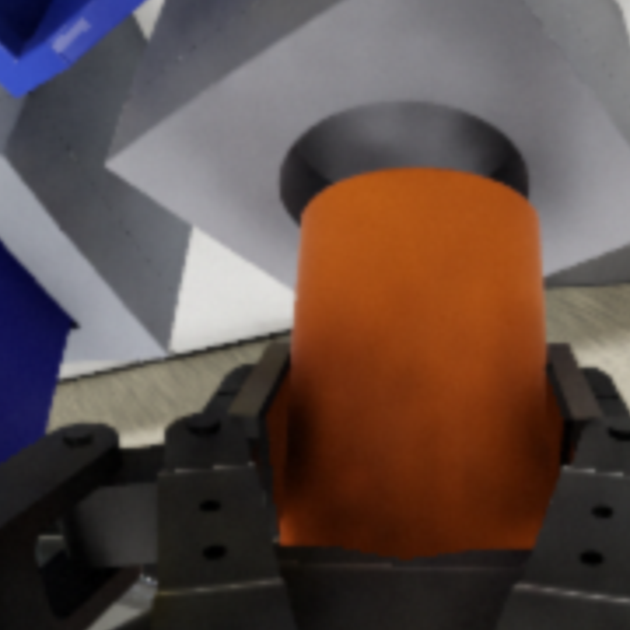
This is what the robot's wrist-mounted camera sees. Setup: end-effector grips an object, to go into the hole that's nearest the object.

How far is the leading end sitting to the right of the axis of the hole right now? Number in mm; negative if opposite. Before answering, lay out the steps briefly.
Leading end at (420, 227), hole at (403, 193)
Gap along the axis ≈ 9.1 mm
Pushed straight in, it lands at (420, 193)
Its miss has a component of 16.5 px to the right
Scale that way ≈ 4.76 px/mm
Offset = 16.5 / 4.76 = 3.5 mm
=> +3.5
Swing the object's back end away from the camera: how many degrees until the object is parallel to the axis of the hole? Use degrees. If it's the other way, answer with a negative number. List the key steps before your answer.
If it were straight, the object would be seen about 52° from end-on
It's seen about 63° from end-on
Its back end leans 63 - 52 = 11° further from the camera, so its leading end points nearer to the camera
=> -11
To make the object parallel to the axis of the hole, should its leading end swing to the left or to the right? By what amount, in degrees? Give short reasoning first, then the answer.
Leading end at (420, 227)
50 mm back along its center line: (417, 474)
If it were straight, that would be at (421, 461)
The difference has a component of 4.2 px to the left
At about 5.7 px/mm, that's 4.2 / 5.7 = 0.7 mm
Its back end leans asin(0.7 / 50) = 1° that way, so its leading end points to the right
=> left, 1 degree
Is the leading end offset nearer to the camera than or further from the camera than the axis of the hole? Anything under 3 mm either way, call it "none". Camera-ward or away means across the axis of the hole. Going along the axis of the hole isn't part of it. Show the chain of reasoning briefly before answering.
Leading end at (420, 227), hole at (403, 193)
Gap along the axis ≈ 9.1 mm
Pushed straight in, it lands at (420, 193)
Its miss has a component of 0.4 px further from the camera
Scale that way ≈ 3.06 px/mm
Offset = 0.4 / 3.06 = 0.1 mm
=> none
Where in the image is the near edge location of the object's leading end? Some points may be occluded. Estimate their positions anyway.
(421, 165)
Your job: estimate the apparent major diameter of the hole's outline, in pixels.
249 px
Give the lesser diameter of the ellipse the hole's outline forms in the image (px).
162 px
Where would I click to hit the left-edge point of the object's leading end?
(302, 226)
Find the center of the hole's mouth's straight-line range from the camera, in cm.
16.4 cm
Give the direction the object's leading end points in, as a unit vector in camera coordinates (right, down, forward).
[0.01, -0.91, 0.42]
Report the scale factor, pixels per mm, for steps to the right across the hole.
4.8
